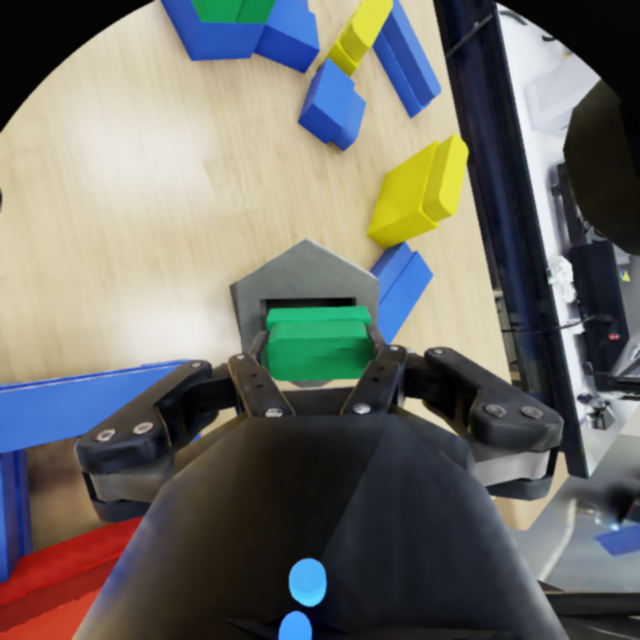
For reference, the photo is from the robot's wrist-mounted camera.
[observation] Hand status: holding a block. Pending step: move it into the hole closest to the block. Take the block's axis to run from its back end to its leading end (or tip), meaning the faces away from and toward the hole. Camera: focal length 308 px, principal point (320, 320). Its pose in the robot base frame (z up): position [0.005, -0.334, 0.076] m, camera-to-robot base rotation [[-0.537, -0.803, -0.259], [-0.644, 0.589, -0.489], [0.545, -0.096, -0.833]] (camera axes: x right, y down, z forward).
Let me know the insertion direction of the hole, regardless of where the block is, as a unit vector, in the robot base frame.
[0.00, -0.64, -0.77]

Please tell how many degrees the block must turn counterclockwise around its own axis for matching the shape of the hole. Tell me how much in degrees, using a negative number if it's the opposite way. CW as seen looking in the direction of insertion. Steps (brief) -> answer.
Across its leading end, its midline runs from (271, 330) to (365, 327)
Matched to the hole, that would run from (271, 329) to (365, 327)
So it's rolled about 0°
Final answer: 0

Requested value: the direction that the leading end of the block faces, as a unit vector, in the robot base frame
[0.10, -0.68, -0.73]

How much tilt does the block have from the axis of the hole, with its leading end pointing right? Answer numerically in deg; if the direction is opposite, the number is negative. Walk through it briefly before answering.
Leading end at (318, 328)
30 mm back along its center line: (319, 351)
If it were straight, that would be at (319, 345)
The difference has a component of 0.5 px right
At about 1.71 px/mm, that's 0.5 / 1.71 = 0.3 mm
Its back end leans asin(0.3 / 30) = 1° that way, so its leading end points left
Final answer: -1

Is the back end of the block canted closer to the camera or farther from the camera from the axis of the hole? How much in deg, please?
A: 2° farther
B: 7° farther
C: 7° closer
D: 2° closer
B

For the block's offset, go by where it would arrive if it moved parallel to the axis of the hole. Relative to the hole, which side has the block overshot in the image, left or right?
Right

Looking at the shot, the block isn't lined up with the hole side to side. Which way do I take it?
Left

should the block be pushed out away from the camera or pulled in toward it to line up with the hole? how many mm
pulled in toward the camera, 2.5 mm

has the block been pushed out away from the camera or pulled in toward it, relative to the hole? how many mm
pushed out away from the camera, 2.5 mm

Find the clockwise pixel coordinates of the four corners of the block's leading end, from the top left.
(269, 308), (366, 306), (364, 347), (273, 350)

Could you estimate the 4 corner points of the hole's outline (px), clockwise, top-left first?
(259, 299), (356, 297), (355, 343), (262, 345)

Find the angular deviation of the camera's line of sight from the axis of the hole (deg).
18°

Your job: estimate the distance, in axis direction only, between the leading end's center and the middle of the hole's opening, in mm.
6.7 mm

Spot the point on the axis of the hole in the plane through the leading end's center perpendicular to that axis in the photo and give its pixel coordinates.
(308, 324)

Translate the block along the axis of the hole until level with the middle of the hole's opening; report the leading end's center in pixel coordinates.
(318, 325)
